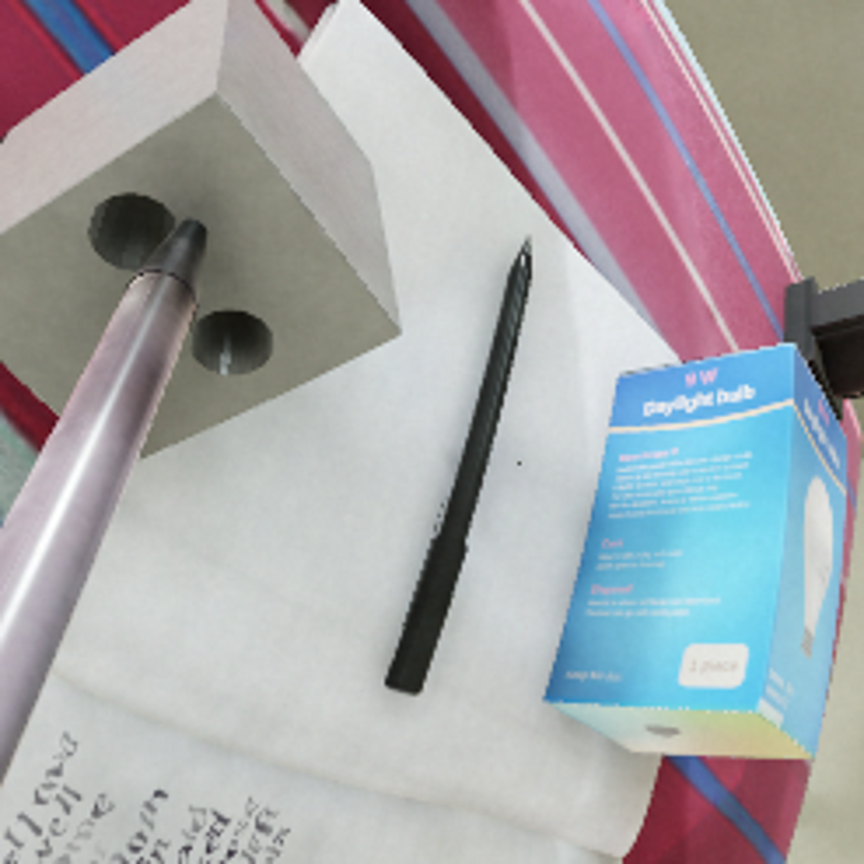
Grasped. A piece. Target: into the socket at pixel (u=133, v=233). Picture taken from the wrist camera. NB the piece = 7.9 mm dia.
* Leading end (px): (193, 229)
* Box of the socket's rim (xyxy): [87, 192, 180, 272]
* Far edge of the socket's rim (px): (126, 271)
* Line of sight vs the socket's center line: 34°
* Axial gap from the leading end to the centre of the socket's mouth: 1.0 mm
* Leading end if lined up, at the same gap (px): (132, 238)
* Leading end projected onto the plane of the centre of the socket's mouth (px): (194, 225)
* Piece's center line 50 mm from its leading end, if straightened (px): (138, 572)

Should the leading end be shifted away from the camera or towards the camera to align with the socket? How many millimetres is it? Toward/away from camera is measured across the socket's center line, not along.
Away, 3.0 mm

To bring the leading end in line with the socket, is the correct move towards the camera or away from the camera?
Away

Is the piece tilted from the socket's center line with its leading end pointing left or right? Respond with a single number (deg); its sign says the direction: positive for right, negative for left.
8

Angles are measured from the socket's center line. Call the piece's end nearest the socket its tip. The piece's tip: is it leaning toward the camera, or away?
away

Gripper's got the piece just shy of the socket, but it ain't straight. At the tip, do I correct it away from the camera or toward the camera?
Toward
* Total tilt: 9°
